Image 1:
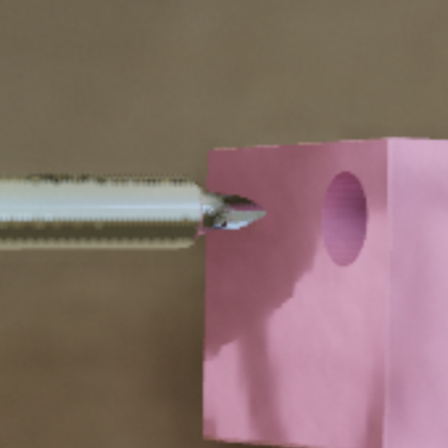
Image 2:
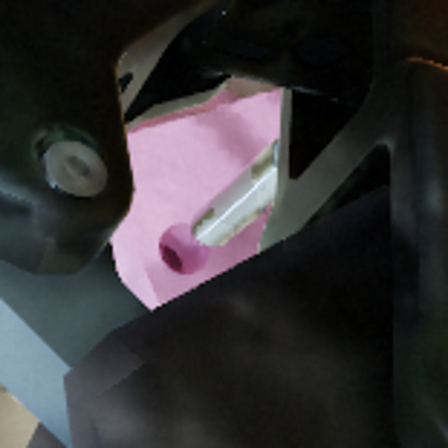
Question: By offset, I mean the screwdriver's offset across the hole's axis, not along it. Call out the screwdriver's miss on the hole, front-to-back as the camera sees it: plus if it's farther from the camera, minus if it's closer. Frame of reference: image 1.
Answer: -3 mm

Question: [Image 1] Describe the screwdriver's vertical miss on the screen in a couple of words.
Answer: Too far up

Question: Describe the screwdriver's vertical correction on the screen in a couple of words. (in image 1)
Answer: Move it down
